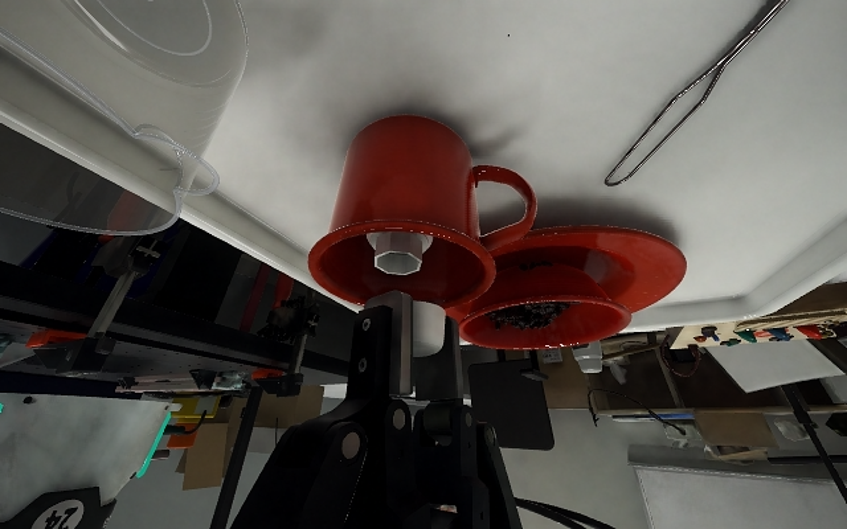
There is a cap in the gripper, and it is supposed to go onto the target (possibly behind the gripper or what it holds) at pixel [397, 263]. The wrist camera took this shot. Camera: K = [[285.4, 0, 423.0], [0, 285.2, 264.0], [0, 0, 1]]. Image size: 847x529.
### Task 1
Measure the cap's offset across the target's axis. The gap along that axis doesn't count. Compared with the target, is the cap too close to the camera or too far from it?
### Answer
Too close
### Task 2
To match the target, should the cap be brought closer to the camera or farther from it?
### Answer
Farther
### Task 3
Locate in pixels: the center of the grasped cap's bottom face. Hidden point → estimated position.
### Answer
(410, 313)
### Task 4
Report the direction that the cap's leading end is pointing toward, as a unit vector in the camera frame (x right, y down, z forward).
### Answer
[0.00, -0.87, 0.49]
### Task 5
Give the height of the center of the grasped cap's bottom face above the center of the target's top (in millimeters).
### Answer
30 mm
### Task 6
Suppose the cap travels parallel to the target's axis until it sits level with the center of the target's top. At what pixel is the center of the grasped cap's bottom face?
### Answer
(413, 257)
